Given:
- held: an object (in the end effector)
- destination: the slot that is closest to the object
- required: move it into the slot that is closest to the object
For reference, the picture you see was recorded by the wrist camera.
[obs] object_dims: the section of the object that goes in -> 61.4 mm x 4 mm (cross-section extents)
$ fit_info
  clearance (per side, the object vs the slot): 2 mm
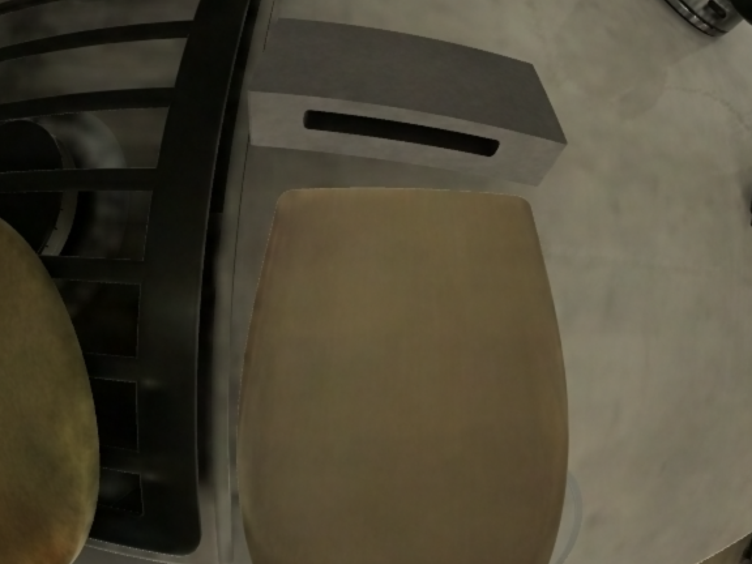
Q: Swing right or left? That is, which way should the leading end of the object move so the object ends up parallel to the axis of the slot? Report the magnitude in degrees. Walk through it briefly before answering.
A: Leading end at [405, 190]
50 mm back along its center line: [406, 408]
If it were straight, that would be at [409, 407]
The difference has a component of 3.6 px left
At about 5.6 px/mm, that's 3.6 / 5.6 = 0.6 mm
Its tail end leans asin(0.6 / 50) = 1° that way, so its leading end points right
So: left, 1°

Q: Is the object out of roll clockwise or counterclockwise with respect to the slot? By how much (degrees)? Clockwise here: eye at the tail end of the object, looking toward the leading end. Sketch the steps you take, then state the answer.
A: Across its leading end, its midline runs from [290, 189] to [517, 195]
Matched to the slot, that would run from [289, 175] to [510, 207]
So it's rolled about 11° counterclockwise
So: counterclockwise, 11°

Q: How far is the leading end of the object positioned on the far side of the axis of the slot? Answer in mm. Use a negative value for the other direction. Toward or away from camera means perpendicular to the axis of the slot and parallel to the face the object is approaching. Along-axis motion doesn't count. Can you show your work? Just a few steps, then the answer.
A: Leading end at [405, 190], slot at [404, 132]
Gap along the axis ≈ 39.4 mm
Pushed straight in, it lands at [401, 92]
Its miss has a component of 39.4 px toward the camera
Scale that way ≈ 2.48 px/mm
Offset = 39.4 / 2.48 = 15.9 mm
So: -15.9
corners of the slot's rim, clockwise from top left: [303, 109], [501, 141], [493, 157], [302, 128]
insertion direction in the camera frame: [0.03, -0.87, 0.49]
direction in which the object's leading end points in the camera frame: [0.04, -0.88, 0.47]
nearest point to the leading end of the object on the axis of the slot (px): [408, 229]
